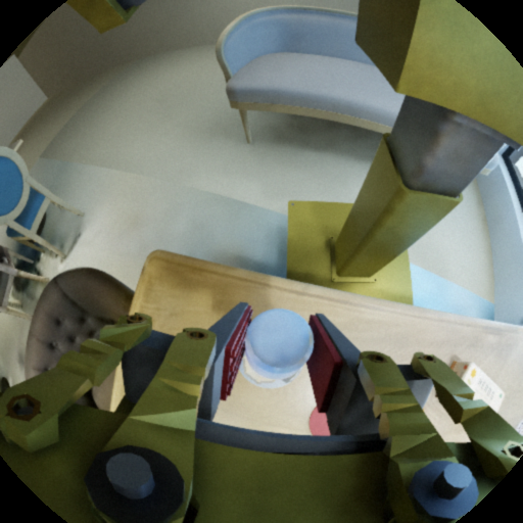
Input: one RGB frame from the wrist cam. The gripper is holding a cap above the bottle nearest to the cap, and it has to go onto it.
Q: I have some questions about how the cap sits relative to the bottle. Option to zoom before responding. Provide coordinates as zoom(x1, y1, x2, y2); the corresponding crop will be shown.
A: zoom(210, 290, 340, 420)
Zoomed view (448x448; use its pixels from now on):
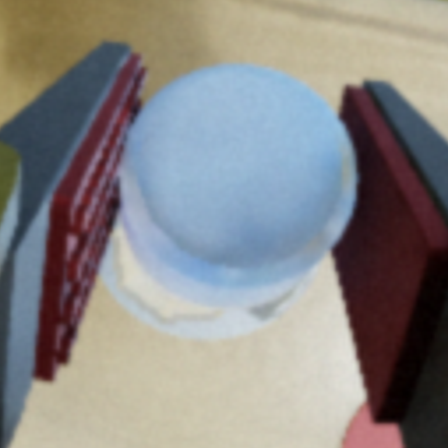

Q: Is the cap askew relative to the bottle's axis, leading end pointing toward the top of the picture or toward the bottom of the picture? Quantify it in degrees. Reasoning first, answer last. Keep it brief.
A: Leading end at (226, 209)
20 mm back along its center line: (239, 173)
If it were straight, that would be at (220, 222)
The difference has a component of 48.5 px toward the top of the picture
At about 7.58 px/mm, that's 48.5 / 7.58 = 6.4 mm
Its back end leans asin(6.4 / 20) = 19° that way, so its leading end points toward the bottom of the picture
Answer: 19° down

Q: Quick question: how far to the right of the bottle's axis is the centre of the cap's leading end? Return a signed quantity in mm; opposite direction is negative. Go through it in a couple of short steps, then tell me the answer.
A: Leading end at (226, 209), bottle at (182, 255)
Gap along the axis ≈ 16.9 mm
Pushed straight on, it lands at (230, 201)
Its miss has a component of 48.2 px to the right
Scale that way ≈ 5.72 px/mm
Offset = 48.2 / 5.72 = 8.4 mm
Answer: 8.4

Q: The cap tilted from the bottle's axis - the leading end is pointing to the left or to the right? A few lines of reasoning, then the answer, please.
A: Leading end at (226, 209)
20 mm back along its center line: (239, 173)
If it were straight, that would be at (220, 222)
The difference has a component of 19.1 px to the right
At about 7.77 px/mm, that's 19.1 / 7.77 = 2.5 mm
Its back end leans asin(2.5 / 20) = 7° that way, so its leading end points to the left
Answer: Left

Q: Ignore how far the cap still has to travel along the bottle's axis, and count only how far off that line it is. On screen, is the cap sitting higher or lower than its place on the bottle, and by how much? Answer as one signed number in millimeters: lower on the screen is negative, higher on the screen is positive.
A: +9.6 mm

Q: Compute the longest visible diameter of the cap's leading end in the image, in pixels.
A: 207

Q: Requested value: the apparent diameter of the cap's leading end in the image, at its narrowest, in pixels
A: 195

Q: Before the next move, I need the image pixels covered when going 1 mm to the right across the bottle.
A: 5.7

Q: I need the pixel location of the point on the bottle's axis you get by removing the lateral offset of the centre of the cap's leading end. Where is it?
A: (171, 269)
